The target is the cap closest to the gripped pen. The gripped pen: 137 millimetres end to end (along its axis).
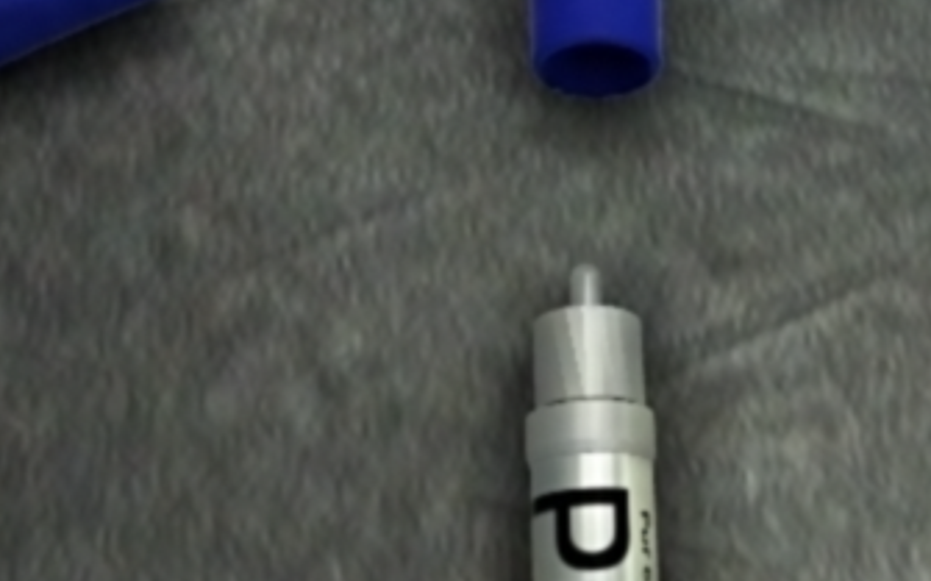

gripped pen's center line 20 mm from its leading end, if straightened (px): (588,425)
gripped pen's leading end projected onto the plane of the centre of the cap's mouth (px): (581,71)

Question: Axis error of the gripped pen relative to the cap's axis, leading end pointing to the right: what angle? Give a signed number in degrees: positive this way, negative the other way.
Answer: -0.8
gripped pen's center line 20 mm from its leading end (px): (590,422)
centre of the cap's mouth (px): (596,70)
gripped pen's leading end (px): (585,264)
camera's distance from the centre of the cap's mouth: 17.1 cm

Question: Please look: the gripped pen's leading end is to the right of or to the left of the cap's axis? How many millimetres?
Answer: 2 mm left

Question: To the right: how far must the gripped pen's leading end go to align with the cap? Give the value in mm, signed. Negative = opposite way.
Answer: +2
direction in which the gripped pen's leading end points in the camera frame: [-0.06, -0.95, 0.31]
